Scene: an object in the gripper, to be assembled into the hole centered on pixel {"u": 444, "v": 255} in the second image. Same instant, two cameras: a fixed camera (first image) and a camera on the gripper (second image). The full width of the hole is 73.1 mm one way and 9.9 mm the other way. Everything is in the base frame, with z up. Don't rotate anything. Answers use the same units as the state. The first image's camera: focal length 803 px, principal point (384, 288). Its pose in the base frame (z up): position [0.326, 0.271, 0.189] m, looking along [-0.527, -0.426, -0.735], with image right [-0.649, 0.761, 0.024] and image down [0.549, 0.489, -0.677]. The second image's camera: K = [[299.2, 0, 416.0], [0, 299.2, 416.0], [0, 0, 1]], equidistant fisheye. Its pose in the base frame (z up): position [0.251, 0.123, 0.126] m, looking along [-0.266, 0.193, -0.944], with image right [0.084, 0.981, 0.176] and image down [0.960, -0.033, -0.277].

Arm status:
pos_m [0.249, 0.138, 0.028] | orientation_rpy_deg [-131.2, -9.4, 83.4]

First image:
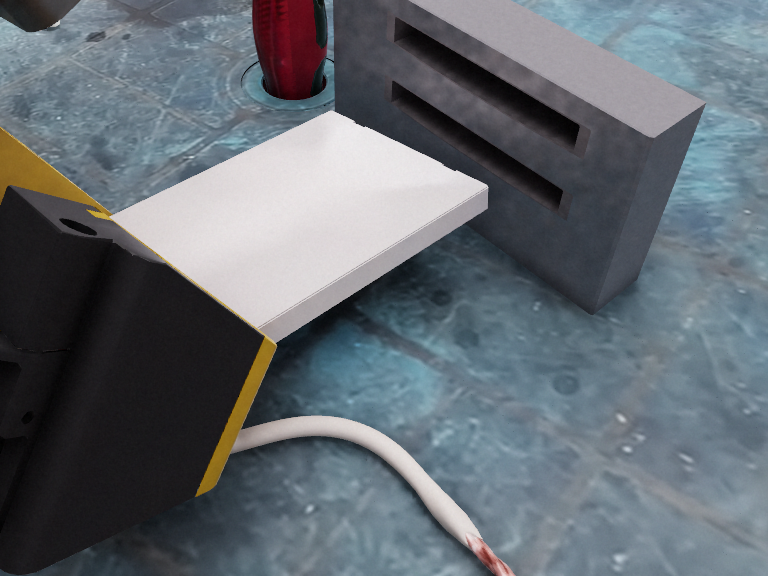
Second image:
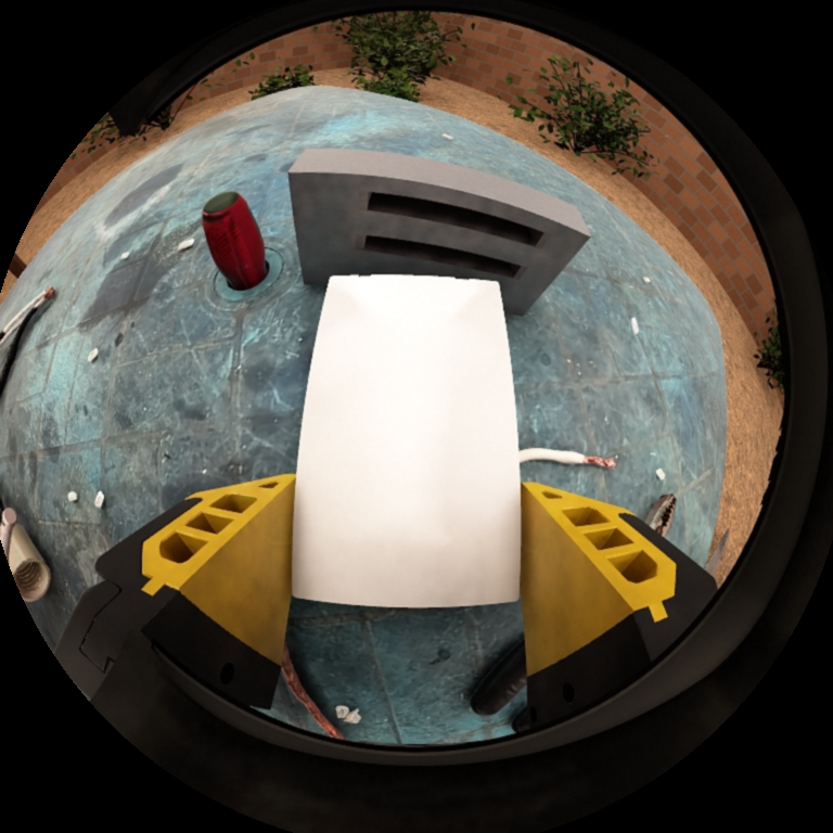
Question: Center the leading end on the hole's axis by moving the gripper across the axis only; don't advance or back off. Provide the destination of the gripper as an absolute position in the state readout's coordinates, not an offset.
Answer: [0.251, 0.151, 0.031]
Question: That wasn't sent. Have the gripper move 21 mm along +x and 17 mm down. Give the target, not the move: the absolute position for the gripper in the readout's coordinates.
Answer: [0.270, 0.138, 0.011]
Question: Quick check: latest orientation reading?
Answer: [-131.2, -9.4, 83.4]
